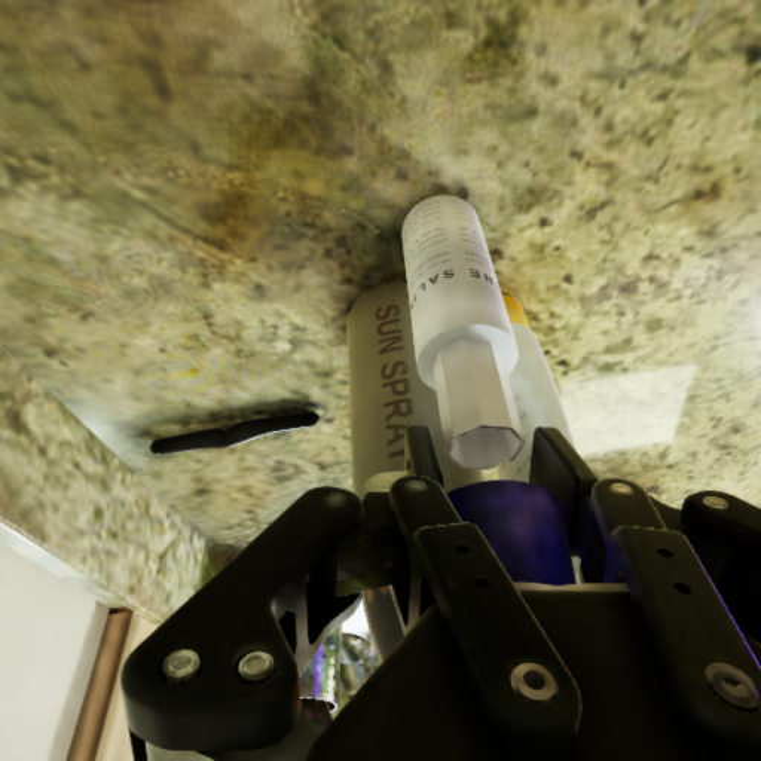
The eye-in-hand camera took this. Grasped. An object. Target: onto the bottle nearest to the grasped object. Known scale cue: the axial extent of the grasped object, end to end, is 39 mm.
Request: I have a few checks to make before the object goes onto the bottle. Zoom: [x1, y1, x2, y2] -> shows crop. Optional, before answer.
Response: [380, 390, 620, 630]
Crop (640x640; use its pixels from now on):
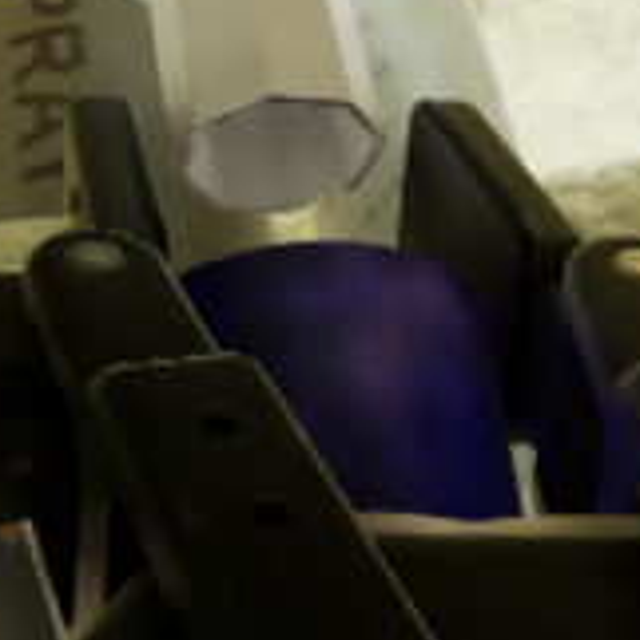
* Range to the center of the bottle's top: 16.6 cm
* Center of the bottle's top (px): (279, 157)
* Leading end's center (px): (303, 326)
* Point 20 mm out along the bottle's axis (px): (312, 317)

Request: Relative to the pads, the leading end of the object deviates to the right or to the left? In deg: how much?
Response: Right, 1°
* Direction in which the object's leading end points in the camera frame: [0.01, -0.75, 0.66]
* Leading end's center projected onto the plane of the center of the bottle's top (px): (270, 161)

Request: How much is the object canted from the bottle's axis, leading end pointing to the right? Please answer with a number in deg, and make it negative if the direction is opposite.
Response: 3

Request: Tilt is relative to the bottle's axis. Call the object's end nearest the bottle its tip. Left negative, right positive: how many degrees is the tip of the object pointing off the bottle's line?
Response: 3°
